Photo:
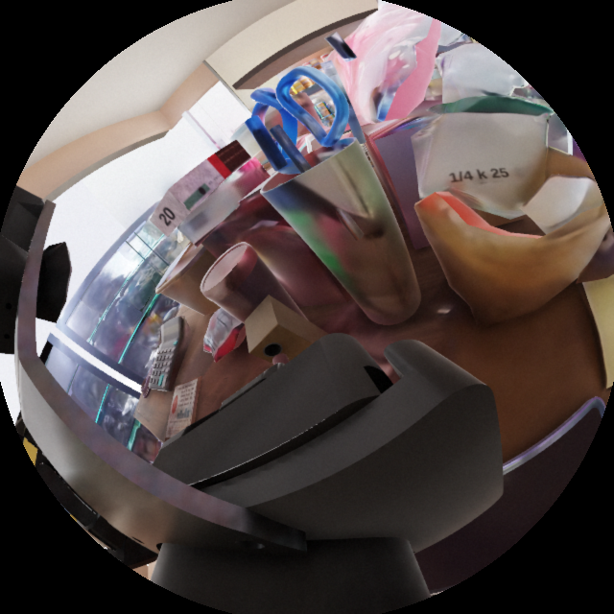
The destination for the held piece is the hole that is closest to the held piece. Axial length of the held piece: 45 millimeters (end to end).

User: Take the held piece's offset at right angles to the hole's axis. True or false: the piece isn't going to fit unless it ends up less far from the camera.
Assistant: False

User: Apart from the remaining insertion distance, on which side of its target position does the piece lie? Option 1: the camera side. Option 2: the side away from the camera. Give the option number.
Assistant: 1

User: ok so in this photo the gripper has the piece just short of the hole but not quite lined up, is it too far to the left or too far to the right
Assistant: too far to the right

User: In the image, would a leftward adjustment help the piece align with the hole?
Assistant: Yes
